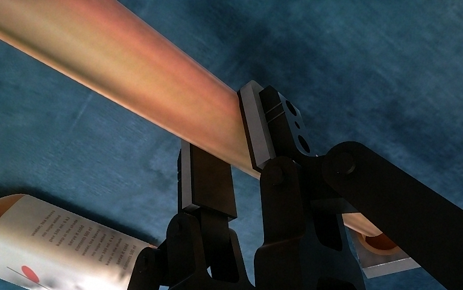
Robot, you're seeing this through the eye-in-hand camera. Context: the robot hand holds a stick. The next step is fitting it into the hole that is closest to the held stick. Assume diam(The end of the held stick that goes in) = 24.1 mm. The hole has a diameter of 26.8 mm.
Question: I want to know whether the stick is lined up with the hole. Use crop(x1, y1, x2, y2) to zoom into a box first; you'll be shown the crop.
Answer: crop(310, 160, 420, 270)
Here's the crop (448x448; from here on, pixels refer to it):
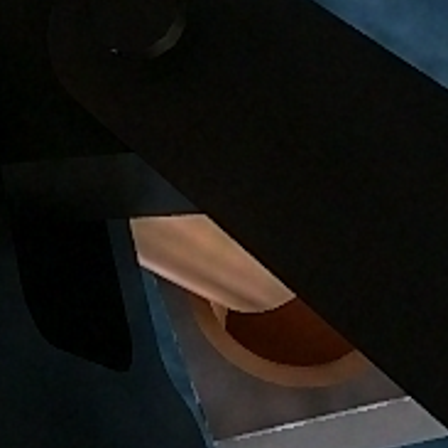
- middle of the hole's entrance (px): [291, 285]
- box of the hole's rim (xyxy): [206, 209, 380, 366]
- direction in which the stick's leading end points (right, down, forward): [0.66, 0.40, 0.63]
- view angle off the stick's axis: 23.6°
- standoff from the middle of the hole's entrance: 5.0 mm
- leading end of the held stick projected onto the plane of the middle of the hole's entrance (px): [251, 253]
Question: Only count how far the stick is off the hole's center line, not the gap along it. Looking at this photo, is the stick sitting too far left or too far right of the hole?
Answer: It's sitting too far left.
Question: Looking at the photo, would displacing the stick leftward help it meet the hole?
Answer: No
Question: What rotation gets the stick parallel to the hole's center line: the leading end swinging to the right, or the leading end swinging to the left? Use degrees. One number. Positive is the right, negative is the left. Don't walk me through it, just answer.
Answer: -15.8
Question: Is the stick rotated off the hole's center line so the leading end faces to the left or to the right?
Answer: right
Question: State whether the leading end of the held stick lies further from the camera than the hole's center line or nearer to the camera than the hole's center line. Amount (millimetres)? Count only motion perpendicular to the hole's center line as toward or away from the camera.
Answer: 6.5 mm further
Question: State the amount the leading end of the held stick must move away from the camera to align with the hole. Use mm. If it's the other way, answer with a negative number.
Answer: -6.5
